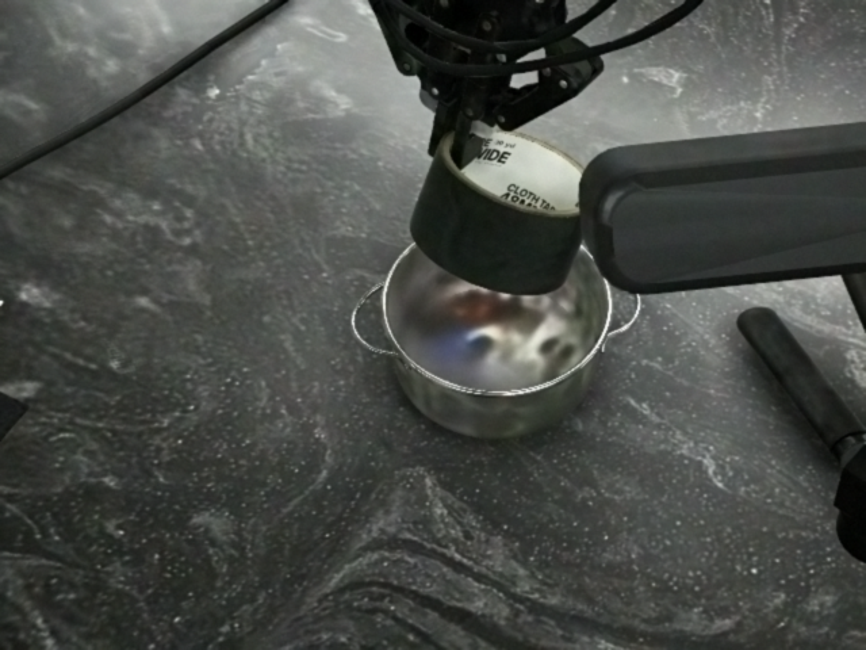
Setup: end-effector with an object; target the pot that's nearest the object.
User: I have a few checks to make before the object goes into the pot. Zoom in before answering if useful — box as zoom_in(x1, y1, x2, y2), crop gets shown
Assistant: zoom_in(270, 110, 730, 570)
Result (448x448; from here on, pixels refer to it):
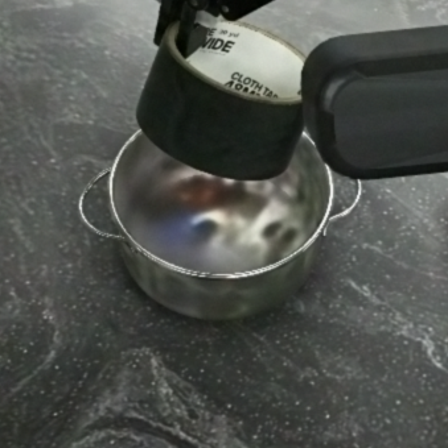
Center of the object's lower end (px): (213, 134)
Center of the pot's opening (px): (220, 186)
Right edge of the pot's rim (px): (328, 189)
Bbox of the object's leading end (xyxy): [135, 89, 290, 181]
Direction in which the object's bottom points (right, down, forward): [-0.30, 0.81, 0.51]
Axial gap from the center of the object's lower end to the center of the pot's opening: 26 mm
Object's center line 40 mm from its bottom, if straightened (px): (214, 83)
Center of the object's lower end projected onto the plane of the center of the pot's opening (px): (212, 165)
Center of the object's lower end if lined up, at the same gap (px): (221, 155)

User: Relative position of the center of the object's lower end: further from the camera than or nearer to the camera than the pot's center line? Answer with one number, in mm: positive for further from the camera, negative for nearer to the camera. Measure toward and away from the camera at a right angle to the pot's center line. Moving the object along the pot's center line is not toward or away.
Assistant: 15

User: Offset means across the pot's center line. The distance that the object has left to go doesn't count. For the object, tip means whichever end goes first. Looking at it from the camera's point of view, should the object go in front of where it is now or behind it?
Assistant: front

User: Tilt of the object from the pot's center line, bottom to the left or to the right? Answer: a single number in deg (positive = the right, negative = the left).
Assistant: -17.6

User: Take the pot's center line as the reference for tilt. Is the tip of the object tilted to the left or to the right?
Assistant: The tip is tilted to the left.

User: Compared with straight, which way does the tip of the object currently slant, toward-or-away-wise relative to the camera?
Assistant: Toward the camera

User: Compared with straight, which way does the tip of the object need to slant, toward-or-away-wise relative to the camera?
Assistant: Away from the camera
